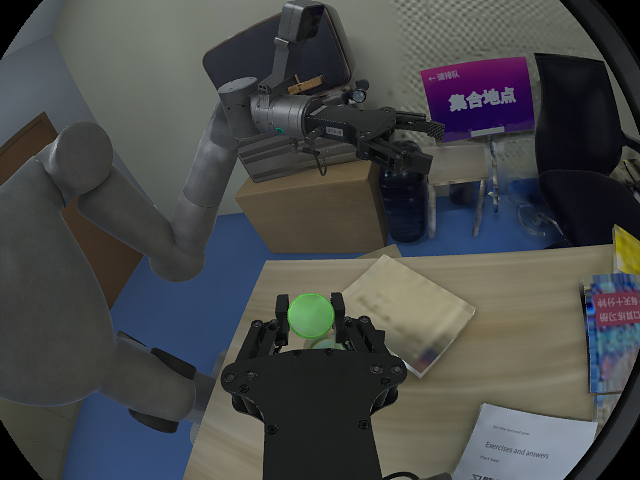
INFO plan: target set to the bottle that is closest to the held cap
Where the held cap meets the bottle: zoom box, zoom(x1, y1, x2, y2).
zoom(260, 270, 380, 390)
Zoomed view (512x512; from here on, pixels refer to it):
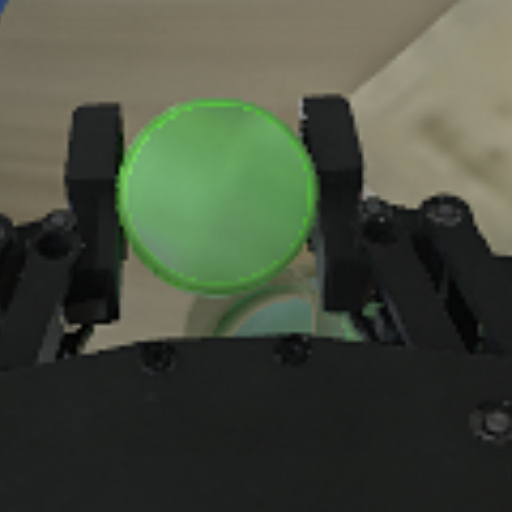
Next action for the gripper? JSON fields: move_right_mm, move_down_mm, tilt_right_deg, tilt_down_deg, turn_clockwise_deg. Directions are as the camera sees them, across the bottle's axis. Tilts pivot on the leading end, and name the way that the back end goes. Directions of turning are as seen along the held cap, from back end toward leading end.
{"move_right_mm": -0.2, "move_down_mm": 14.6, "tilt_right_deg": -20, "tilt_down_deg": -21, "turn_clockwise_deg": 0}
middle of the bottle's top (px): [250, 325]
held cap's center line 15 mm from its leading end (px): [215, 193]
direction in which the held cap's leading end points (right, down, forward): [-0.03, 0.41, 0.91]
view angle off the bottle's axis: 28 degrees
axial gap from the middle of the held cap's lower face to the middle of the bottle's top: 17.4 mm
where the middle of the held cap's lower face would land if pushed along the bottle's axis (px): [251, 247]
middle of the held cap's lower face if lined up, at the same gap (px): [212, 287]
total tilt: 30 degrees
